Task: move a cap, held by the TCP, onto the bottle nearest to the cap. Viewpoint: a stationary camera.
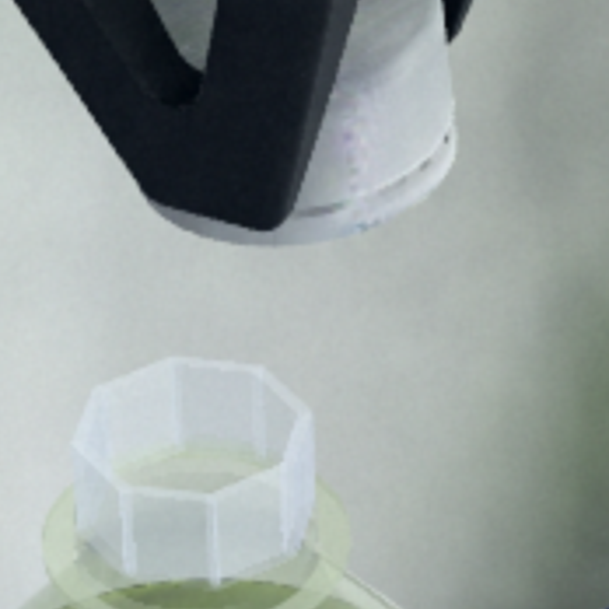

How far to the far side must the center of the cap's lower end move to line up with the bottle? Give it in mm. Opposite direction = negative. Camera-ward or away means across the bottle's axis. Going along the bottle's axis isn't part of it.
1
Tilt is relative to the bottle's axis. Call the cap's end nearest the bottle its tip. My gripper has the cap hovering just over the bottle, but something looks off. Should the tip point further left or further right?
Further left.
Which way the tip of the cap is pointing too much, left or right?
It points too much to the right.
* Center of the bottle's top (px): (191, 428)
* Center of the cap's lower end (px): (295, 152)
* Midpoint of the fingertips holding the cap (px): (305, 122)
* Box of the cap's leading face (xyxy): [135, 64, 456, 246]
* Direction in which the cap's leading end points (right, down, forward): [0.12, 0.77, 0.63]
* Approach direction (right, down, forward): [0.05, 0.77, 0.64]
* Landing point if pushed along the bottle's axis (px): (304, 430)
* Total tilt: 4°
